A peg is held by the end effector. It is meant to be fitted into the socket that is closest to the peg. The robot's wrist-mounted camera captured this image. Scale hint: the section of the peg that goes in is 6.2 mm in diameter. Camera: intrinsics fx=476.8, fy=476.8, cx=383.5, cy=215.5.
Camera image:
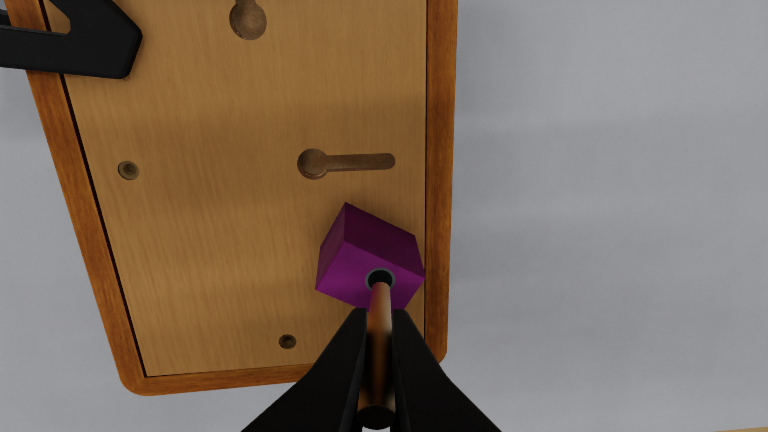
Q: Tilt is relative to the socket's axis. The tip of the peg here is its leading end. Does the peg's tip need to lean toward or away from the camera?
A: It needs to lean away from the camera.
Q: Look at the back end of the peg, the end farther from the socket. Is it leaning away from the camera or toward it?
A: Away
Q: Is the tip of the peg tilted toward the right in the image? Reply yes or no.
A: yes
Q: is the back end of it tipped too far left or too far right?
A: left
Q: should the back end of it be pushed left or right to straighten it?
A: right
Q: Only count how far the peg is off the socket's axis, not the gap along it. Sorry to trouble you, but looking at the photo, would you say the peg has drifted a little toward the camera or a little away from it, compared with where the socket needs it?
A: toward
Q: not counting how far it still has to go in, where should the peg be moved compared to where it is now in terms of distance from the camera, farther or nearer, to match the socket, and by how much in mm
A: farther, 0.8 mm
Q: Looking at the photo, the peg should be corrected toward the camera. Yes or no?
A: No
